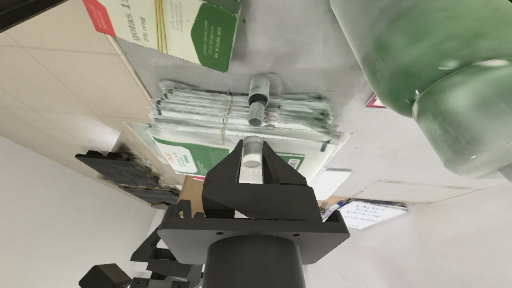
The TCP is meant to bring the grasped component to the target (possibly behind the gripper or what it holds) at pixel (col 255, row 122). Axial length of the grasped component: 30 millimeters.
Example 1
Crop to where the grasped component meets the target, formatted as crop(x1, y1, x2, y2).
crop(210, 80, 310, 180)
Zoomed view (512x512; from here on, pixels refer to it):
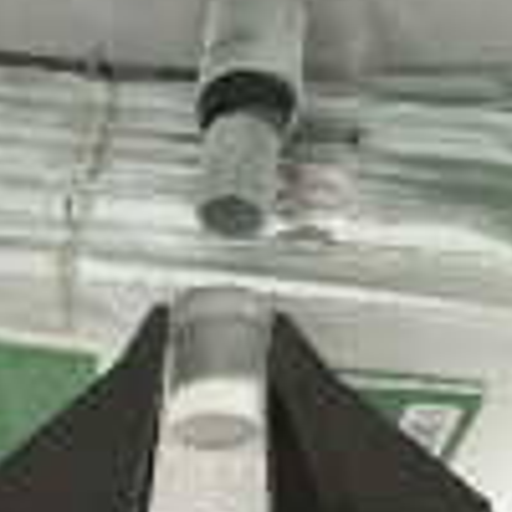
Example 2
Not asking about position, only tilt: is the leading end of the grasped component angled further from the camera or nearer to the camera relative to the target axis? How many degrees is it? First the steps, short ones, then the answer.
If it were straight, the grasped component would be seen about 55° from end-on
It's seen about 55° from end-on
Its back end leans 55 - 55 = 0°
Answer: 0°
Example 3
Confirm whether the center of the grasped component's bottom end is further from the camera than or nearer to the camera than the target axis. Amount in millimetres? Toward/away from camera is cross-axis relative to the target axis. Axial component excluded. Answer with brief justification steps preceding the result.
Leading end at (221, 310), target at (232, 215)
Gap along the axis ≈ 18.6 mm
Pushed straight on, it lands at (229, 243)
Its miss has a component of 28.1 px further from the camera
Scale that way ≈ 2.92 px/mm
Offset = 28.1 / 2.92 = 9.6 mm
Answer: 9.6 mm further
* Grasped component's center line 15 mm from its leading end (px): (217, 369)
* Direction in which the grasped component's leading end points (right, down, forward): [0.04, -0.83, 0.55]
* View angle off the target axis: 49°
